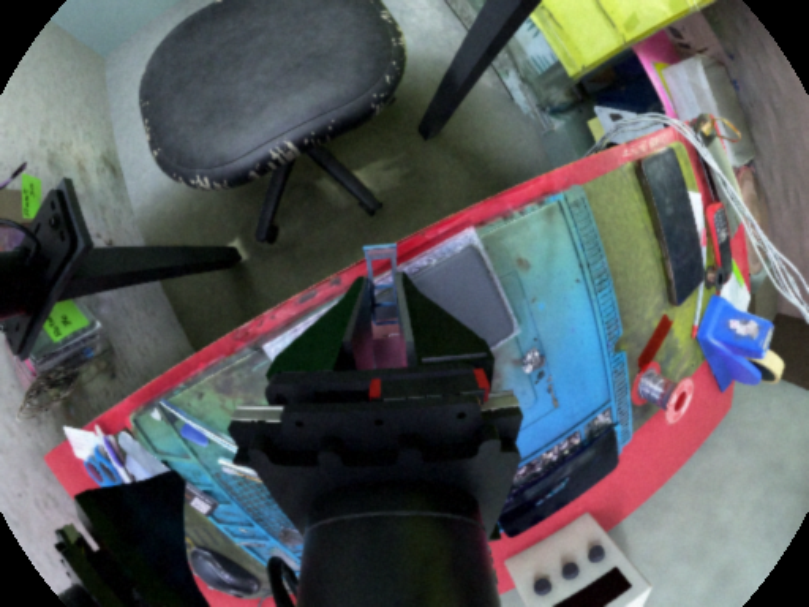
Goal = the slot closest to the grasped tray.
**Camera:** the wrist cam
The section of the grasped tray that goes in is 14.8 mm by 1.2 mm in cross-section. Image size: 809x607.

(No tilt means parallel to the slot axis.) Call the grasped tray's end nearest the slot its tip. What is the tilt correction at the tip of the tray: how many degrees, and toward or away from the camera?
9° toward the camera
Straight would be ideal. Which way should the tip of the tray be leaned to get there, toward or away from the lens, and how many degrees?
Toward the lens, 9°
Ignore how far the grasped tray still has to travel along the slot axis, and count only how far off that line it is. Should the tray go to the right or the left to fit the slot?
It should go to the right.
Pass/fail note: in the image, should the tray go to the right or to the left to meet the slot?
To the right
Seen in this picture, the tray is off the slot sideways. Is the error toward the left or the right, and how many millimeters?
Toward the left, 5.9 mm
